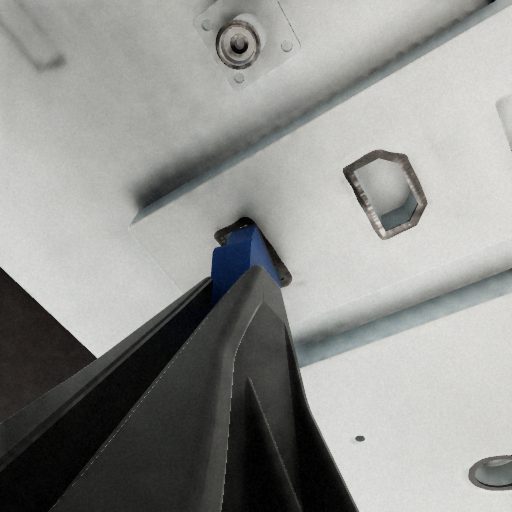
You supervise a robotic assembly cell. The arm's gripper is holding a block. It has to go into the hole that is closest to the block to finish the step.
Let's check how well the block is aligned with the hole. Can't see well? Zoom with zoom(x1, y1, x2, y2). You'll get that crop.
zoom(210, 180, 370, 340)
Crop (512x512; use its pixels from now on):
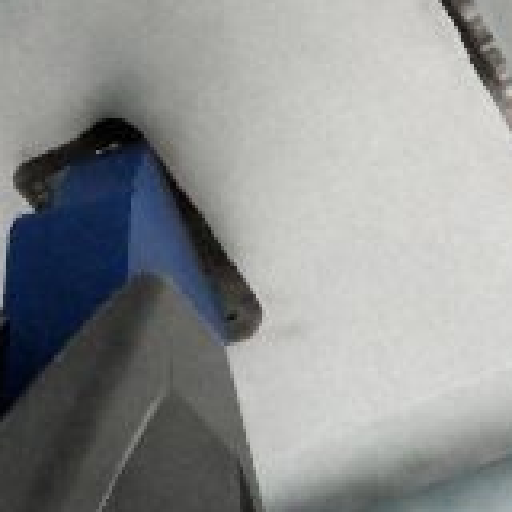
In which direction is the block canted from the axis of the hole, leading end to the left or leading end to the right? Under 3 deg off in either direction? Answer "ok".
right
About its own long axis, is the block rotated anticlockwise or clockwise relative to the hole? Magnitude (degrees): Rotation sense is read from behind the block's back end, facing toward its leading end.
clockwise, 10 deg
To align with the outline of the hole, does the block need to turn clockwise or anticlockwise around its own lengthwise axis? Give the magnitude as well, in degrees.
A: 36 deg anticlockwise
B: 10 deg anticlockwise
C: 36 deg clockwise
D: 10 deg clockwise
B
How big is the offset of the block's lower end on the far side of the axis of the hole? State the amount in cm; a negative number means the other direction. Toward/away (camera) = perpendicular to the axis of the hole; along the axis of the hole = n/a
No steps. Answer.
-0.25
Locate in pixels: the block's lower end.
[152, 246]
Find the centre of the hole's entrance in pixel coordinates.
[142, 249]
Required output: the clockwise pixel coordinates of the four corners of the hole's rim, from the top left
[38, 181], [117, 140], [240, 315], [164, 349]
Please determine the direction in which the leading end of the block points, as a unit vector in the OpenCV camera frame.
[0.17, -0.53, 0.83]
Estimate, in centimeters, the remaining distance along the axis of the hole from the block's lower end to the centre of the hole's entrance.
0.30 cm
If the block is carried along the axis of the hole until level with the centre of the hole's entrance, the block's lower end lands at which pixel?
[156, 226]
